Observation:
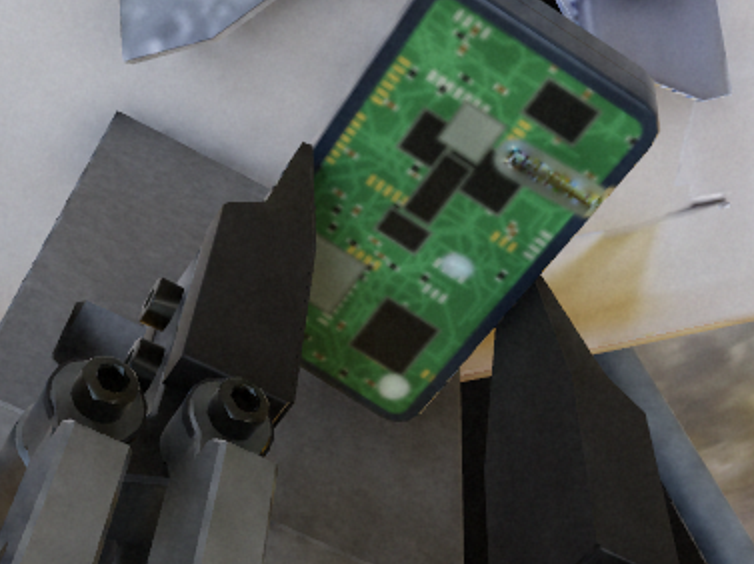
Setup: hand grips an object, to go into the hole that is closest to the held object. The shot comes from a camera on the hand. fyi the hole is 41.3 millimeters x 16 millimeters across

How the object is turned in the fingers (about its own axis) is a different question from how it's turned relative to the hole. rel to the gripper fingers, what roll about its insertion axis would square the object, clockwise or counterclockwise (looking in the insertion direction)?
counterclockwise

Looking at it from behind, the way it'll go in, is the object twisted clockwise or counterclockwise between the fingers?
clockwise

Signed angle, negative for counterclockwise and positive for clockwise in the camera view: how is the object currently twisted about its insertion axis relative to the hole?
9°

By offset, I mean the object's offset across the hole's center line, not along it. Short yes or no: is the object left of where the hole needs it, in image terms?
No

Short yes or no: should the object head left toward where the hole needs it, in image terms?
Yes
